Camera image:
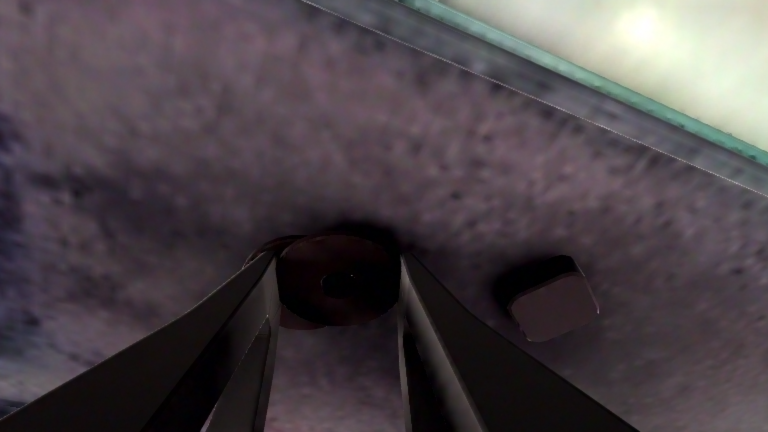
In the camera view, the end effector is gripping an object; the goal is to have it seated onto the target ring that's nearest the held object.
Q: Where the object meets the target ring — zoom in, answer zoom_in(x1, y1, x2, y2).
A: zoom_in(220, 80, 560, 420)
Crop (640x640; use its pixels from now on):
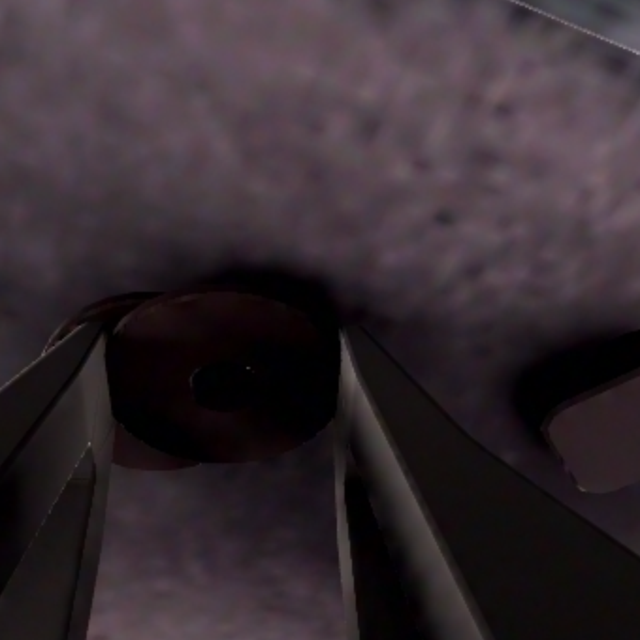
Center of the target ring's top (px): (154, 393)
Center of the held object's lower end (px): (225, 374)
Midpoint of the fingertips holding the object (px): (225, 363)
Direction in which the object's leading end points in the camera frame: [-0.04, -0.63, 0.78]
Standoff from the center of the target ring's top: 4.3 mm
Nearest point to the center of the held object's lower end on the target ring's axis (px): (151, 416)
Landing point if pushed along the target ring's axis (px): (225, 350)
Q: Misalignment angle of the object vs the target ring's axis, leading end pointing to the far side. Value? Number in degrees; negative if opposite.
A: -5.5
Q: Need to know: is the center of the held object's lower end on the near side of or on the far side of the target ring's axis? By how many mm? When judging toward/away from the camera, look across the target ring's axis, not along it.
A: Near side, 7.8 mm
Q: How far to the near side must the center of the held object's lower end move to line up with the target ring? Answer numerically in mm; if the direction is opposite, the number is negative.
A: -7.8
